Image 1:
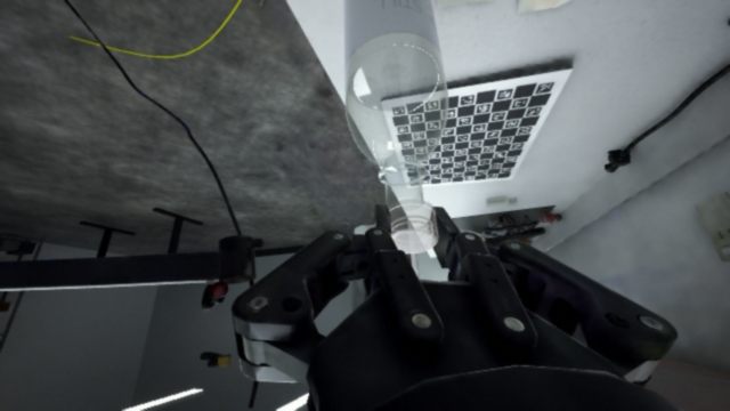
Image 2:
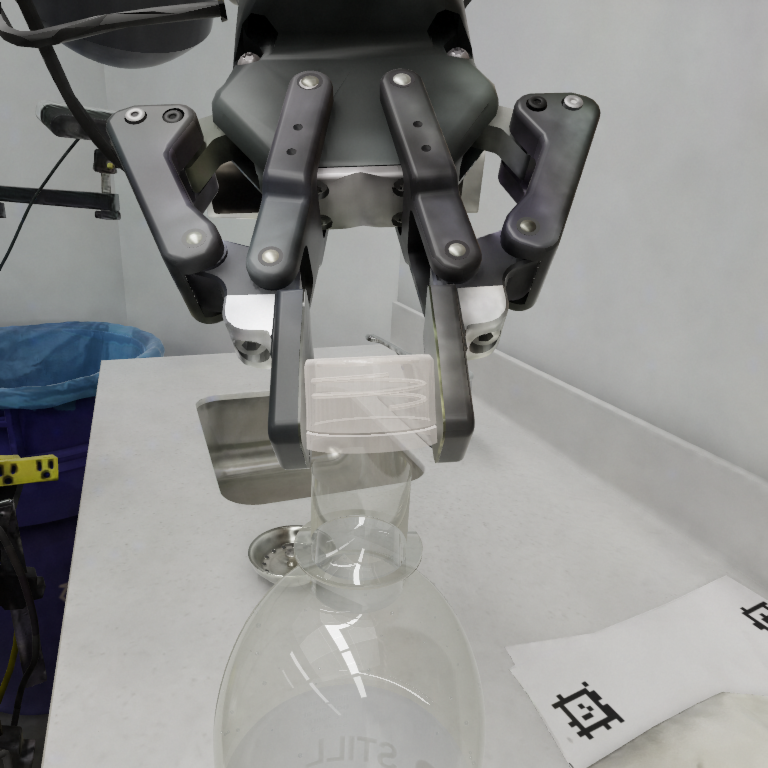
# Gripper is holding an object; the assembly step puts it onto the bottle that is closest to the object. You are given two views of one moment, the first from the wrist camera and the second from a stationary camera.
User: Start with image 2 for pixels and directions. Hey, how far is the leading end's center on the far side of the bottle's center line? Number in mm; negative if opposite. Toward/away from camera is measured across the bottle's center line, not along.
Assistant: 0.7

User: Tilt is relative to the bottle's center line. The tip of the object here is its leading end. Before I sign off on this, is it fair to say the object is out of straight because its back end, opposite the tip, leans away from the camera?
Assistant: Yes

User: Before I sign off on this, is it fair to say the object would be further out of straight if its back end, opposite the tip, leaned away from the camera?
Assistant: Yes

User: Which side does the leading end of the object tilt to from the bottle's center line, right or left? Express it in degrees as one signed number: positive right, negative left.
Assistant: 5

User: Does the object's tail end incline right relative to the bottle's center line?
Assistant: no

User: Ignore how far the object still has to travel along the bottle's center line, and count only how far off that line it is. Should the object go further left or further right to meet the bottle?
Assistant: left
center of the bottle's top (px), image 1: [402, 177]
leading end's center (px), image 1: [409, 214]
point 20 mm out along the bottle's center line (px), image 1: [405, 206]
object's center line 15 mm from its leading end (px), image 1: [411, 235]
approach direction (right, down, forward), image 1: [-0.04, -0.93, 0.35]
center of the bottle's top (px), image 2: [358, 537]
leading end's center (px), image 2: [371, 441]
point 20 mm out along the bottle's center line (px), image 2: [362, 463]
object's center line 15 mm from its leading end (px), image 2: [368, 376]
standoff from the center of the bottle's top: 25.2 mm
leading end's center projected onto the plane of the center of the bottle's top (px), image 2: [367, 536]
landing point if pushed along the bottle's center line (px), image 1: [405, 177]

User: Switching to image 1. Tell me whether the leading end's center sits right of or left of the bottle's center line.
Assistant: right

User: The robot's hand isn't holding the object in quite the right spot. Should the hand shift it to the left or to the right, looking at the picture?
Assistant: It should shift it to the left.
